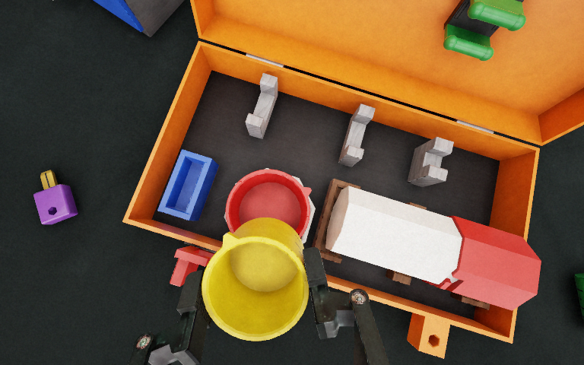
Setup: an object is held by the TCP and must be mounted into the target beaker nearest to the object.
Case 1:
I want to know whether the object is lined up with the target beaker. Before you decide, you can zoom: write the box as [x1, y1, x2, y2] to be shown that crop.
[130, 75, 420, 365]
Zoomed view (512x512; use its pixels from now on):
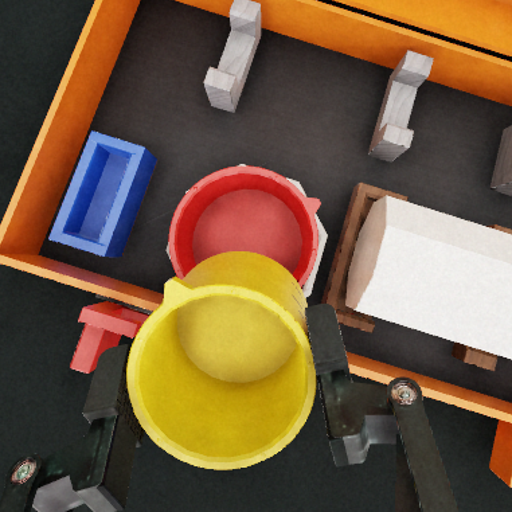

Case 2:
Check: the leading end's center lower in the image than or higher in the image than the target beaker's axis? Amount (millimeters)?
lower, 28 mm

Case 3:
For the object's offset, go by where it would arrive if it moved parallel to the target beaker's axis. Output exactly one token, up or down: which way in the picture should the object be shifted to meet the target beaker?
up

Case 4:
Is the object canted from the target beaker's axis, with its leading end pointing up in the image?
yes

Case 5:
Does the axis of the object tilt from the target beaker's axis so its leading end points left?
no

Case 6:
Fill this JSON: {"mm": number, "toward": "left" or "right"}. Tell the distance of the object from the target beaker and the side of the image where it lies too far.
{"mm": 1, "toward": "left"}

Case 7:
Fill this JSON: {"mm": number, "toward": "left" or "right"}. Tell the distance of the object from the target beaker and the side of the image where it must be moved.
{"mm": 1, "toward": "right"}

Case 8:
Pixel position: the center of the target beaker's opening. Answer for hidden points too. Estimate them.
(244, 239)

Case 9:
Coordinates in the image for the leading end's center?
(239, 319)

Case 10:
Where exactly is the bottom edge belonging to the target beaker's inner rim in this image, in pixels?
(243, 309)

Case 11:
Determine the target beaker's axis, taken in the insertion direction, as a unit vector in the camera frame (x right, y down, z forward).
[-0.05, 0.16, 0.99]

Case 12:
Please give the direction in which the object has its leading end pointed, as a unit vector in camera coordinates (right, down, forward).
[0.00, -0.06, 1.00]

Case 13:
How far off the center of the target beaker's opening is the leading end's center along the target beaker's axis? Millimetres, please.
Can't tell exactly when looking along the axis: probably 0 to 13 mm. A side view would settle it.

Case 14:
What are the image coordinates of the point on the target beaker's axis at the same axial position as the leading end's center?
(243, 237)

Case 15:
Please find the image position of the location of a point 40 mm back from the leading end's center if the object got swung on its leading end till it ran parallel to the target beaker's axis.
(232, 338)

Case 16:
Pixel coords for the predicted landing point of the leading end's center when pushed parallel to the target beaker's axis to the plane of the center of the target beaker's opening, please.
(240, 316)
